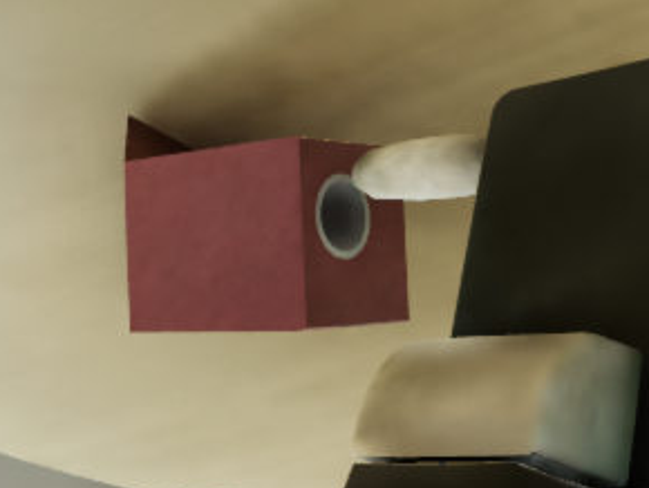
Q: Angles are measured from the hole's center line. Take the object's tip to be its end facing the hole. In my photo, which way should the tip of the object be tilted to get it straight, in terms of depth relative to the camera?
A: Toward the camera
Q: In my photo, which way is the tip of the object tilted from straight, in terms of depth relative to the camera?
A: Away from the camera
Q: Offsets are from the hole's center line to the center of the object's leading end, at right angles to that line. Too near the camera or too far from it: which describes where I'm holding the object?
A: Too near the camera.
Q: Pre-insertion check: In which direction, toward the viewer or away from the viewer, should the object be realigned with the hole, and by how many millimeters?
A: Away from the viewer, 2.5 mm
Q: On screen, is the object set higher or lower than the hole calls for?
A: higher
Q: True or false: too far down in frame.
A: False
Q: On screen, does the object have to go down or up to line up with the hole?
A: Down
